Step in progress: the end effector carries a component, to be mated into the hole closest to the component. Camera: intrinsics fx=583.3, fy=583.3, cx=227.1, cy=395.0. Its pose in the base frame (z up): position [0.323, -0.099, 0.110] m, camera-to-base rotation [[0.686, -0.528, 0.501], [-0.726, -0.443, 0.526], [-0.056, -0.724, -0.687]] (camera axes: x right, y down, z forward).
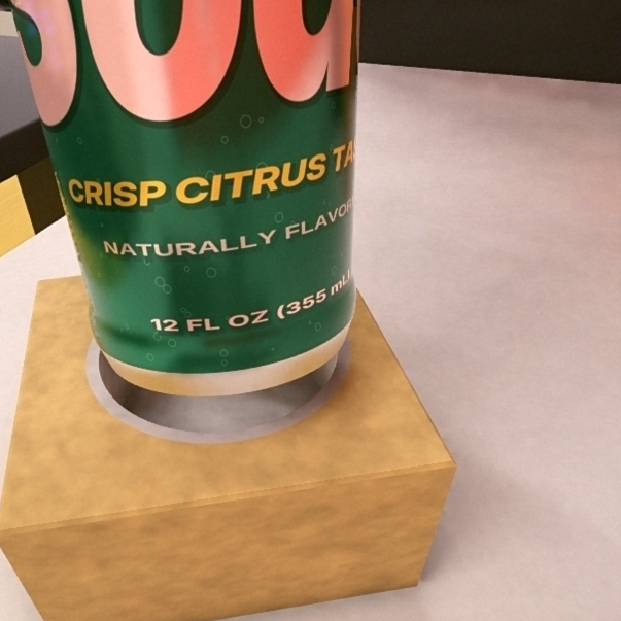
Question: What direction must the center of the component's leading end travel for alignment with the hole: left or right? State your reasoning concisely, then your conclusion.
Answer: Leading end at [226, 334], hole at [217, 345]
Gap along the axis ≈ 8.4 mm
Pushed straight in, it lands at [228, 364]
Its miss has a component of 9.2 px right
Scale that way ≈ 4.35 px/mm
Offset = 9.2 / 4.35 = 2.1 mm
So: left

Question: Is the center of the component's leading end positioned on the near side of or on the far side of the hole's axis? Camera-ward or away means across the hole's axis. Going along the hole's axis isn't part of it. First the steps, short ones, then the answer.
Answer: Leading end at [226, 334], hole at [217, 345]
Gap along the axis ≈ 8.4 mm
Pushed straight in, it lands at [228, 364]
Its miss has a component of 19.8 px to the near side
Scale that way ≈ 2.77 px/mm
Offset = 19.8 / 2.77 = 7.1 mm
So: near side

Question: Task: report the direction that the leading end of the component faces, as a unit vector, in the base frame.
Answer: [-0.11, -0.18, -0.98]

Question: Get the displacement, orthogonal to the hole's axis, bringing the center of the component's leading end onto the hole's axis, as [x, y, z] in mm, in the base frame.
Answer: [3.4, 6.7, 0.0]

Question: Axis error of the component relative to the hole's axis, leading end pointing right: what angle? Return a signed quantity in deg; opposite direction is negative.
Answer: 2

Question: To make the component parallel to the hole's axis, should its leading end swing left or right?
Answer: left

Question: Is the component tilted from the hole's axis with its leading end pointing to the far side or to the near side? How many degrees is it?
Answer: near side, 12°

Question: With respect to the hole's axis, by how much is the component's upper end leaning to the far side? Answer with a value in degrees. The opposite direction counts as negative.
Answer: 12

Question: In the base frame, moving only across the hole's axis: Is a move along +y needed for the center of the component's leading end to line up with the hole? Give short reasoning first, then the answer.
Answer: Move right ≈ -2.1 mm, along [0.73, -0.69, 0.00]
Move to the far side ≈ 7.2 mm, along [0.69, 0.73, 0.00]
y: -2.1 × -0.69 + 7.2 × 0.73 = 6.7 mm
So: yes

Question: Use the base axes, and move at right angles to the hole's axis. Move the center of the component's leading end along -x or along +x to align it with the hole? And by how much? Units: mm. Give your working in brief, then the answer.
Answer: Move right ≈ -2.1 mm, along [0.73, -0.69, 0.00]
Move to the far side ≈ 7.2 mm, along [0.69, 0.73, 0.00]
x: -2.1 × 0.73 + 7.2 × 0.69 = 3.4 mm
So: +x, 3.4 mm

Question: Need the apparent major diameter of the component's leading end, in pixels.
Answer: 243 px

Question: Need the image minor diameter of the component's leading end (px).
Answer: 107 px

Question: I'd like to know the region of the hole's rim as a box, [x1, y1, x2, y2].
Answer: [98, 280, 337, 432]

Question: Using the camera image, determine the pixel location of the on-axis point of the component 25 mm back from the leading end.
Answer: [212, 217]

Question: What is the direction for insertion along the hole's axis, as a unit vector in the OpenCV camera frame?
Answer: [0.06, 0.72, 0.69]
